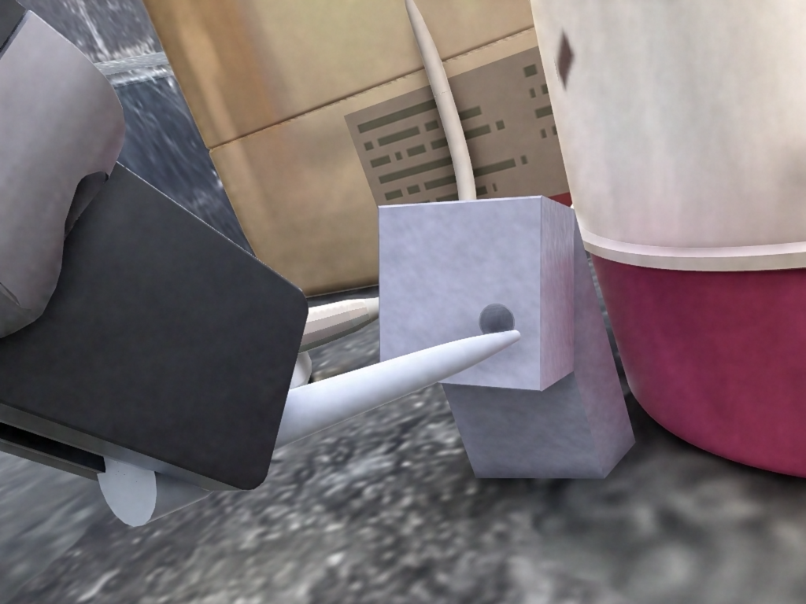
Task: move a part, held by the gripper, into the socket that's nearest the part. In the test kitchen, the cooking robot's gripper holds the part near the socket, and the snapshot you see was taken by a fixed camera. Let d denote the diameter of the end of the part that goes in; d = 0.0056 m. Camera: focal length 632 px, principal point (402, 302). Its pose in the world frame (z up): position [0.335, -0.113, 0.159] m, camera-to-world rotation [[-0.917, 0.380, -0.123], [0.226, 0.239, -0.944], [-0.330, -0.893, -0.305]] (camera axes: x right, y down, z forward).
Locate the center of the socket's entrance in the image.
(496, 322)
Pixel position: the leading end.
(515, 335)
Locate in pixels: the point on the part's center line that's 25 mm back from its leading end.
(455, 357)
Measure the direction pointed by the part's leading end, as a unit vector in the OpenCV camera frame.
[0.57, -0.11, 0.82]
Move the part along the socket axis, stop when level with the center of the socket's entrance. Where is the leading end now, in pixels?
(528, 331)
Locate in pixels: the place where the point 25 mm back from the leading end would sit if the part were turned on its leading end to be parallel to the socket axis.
(472, 348)
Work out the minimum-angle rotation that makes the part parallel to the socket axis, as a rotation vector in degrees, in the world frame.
[0, -4, 8]
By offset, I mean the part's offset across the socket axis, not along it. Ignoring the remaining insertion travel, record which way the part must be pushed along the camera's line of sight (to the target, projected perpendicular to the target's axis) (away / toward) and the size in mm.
Away, 6.7 mm
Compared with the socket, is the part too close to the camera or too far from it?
Too close
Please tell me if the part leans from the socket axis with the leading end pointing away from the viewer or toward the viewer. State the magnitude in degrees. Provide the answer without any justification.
8° toward
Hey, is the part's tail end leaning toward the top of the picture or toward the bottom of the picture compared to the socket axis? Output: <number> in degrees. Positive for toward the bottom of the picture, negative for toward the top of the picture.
2
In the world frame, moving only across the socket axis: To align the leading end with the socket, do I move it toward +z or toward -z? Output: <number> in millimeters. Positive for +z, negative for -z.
3.0
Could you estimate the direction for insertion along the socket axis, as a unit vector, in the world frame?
[-0.54, -0.75, -0.39]
